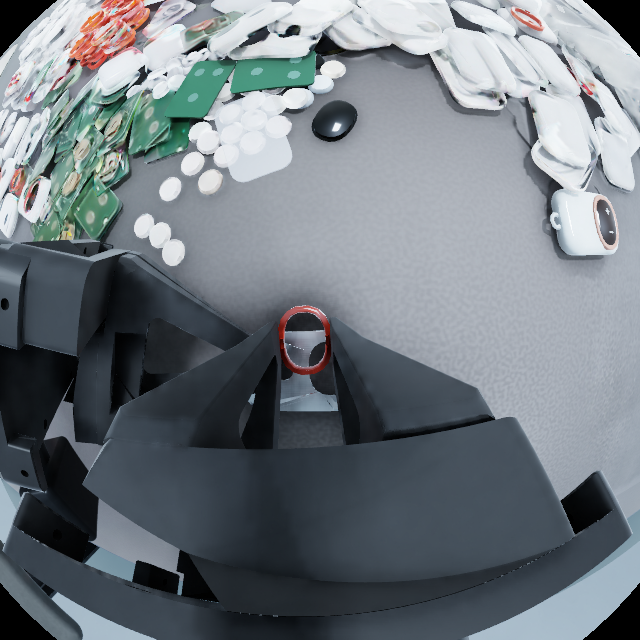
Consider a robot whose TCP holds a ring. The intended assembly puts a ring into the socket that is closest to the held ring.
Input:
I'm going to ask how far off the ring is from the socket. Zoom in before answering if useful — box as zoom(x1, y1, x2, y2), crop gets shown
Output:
zoom(170, 150, 440, 420)
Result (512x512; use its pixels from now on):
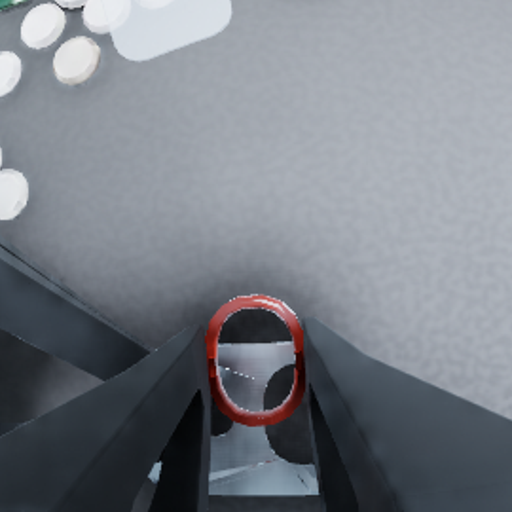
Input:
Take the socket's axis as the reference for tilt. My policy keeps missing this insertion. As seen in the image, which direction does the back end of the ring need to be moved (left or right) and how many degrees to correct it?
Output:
Left, 5 degrees
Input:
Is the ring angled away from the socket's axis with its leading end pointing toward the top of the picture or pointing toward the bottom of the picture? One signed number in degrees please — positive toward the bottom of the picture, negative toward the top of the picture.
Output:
-1
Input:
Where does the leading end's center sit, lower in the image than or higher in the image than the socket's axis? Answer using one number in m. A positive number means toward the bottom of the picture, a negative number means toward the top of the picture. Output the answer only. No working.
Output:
-0.015
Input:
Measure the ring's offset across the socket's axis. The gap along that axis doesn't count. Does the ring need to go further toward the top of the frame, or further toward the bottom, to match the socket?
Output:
Further toward the bottom
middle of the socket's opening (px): (246, 422)
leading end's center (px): (256, 359)
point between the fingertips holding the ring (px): (255, 346)
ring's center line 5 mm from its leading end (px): (255, 363)
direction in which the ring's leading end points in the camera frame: [-0.02, -0.10, 0.99]
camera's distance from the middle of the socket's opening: 12.5 cm
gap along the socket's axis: 0.003 m
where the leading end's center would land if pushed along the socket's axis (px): (257, 357)
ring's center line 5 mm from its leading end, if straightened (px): (253, 363)
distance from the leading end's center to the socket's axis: 0.015 m
